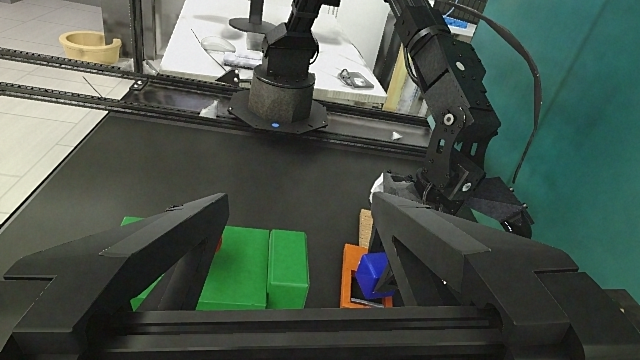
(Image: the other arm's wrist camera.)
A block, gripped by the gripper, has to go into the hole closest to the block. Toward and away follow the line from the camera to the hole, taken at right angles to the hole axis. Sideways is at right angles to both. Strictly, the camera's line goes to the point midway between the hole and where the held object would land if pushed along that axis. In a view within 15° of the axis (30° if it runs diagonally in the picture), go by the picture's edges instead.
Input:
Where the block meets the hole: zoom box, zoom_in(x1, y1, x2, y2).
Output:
zoom_in(320, 240, 420, 340)
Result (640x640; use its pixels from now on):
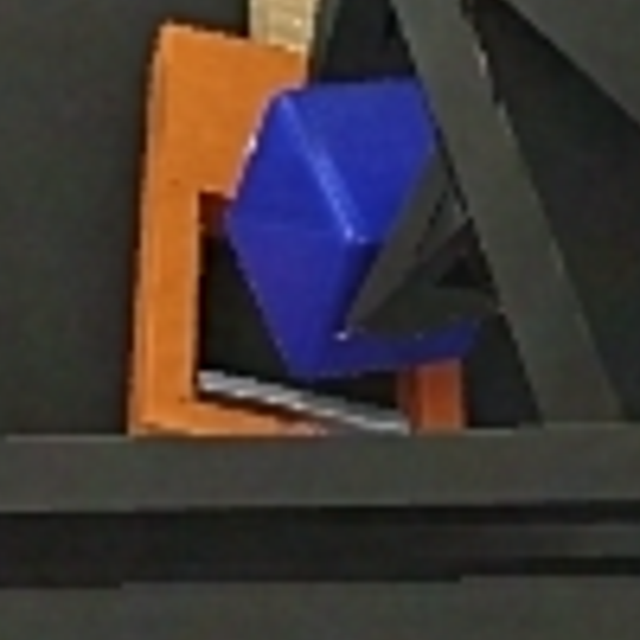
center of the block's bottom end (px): [340, 294]
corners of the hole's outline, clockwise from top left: [200, 188], [410, 232], [421, 448], [192, 400]
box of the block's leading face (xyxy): [219, 211, 464, 385]
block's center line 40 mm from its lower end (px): [399, 154]
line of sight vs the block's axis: 45 deg
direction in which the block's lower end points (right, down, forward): [-0.21, 0.81, 0.55]
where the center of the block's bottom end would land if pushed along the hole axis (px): [333, 312]

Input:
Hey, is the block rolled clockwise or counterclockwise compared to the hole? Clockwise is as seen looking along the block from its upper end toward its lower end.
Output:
counterclockwise

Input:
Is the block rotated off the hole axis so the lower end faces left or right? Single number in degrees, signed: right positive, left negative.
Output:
-1

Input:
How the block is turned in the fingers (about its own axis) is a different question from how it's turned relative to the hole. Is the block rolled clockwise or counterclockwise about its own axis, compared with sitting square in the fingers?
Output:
counterclockwise

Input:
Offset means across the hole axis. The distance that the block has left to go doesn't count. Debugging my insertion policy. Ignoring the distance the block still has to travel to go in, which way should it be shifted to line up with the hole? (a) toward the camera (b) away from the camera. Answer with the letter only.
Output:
a

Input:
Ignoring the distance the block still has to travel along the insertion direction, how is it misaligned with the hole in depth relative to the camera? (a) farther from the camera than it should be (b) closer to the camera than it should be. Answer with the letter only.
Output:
a
